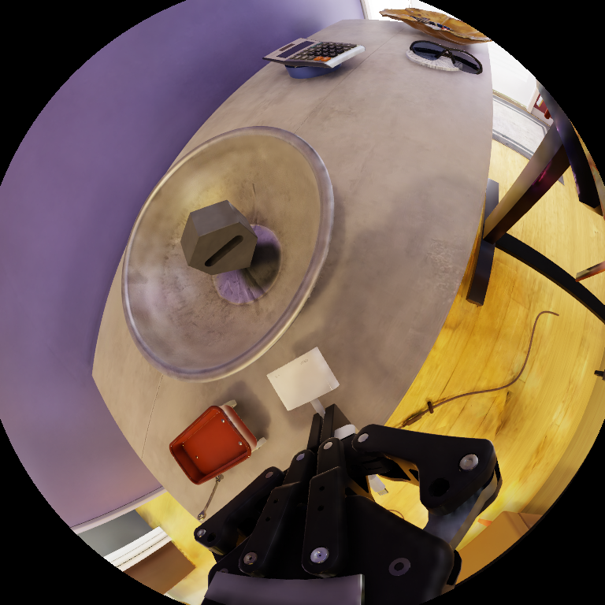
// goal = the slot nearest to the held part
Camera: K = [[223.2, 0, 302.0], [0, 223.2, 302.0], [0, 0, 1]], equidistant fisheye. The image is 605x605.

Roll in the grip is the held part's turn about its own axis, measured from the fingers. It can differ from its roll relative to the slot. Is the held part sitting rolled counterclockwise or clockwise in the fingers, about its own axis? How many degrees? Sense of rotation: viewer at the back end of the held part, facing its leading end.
0°
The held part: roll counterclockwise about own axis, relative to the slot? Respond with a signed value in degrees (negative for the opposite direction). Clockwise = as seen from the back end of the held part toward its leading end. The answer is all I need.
+2
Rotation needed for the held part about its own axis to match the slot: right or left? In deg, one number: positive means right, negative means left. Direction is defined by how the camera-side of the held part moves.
+2
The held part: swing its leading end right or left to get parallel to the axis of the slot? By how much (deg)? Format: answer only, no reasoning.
0°
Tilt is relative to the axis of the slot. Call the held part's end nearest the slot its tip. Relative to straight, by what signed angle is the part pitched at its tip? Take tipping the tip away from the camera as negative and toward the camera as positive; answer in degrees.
+5°
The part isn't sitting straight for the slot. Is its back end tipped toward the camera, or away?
Away
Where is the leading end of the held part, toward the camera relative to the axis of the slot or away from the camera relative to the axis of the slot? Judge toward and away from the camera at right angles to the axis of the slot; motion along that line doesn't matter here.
Toward
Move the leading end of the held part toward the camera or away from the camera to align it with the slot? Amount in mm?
Away, 5 mm
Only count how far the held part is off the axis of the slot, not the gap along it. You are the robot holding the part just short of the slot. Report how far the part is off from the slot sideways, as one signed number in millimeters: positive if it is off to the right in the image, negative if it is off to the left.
+6 mm
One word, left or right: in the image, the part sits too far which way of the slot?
right
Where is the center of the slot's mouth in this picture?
(223, 251)
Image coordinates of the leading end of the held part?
(290, 361)
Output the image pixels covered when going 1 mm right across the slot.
1.3
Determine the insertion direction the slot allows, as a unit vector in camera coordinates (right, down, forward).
[-0.50, -0.82, 0.28]
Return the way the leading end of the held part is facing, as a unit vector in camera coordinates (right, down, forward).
[-0.50, -0.84, 0.19]
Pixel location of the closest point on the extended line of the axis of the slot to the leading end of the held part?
(282, 366)
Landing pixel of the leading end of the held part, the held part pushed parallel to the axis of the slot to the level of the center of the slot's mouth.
(228, 244)
